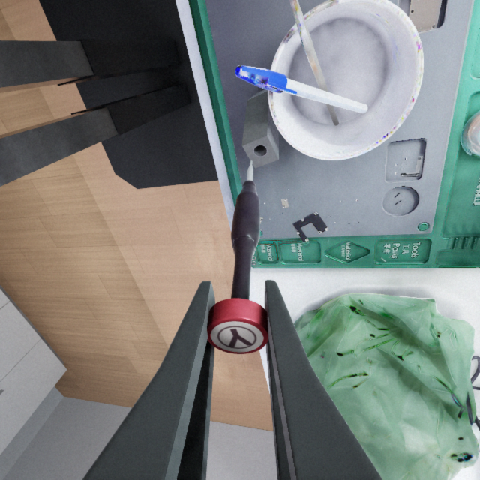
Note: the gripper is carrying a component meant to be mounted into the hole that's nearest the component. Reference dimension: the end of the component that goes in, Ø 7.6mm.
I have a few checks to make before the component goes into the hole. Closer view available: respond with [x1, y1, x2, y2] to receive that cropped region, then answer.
[200, 110, 300, 210]
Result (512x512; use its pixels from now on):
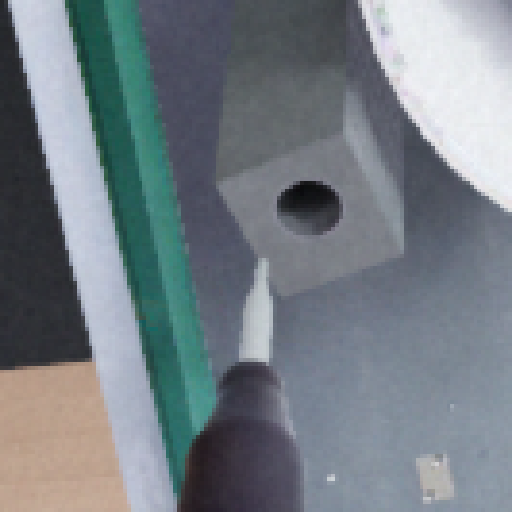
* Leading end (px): (262, 259)
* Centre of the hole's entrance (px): (309, 209)
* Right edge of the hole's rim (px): (342, 211)
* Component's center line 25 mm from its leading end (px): (255, 347)
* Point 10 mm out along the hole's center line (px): (306, 258)
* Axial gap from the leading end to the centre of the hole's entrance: 7 mm
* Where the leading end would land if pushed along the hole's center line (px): (265, 225)
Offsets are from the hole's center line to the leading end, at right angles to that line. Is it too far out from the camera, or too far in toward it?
Too far out from the camera, 3 mm.
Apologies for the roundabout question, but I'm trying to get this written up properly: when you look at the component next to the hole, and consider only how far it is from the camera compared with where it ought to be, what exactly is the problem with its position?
It's too far from the camera
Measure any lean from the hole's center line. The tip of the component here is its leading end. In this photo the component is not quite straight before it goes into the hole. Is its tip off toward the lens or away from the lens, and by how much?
Away from the lens, 15°
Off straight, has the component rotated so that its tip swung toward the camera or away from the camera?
Away from the camera
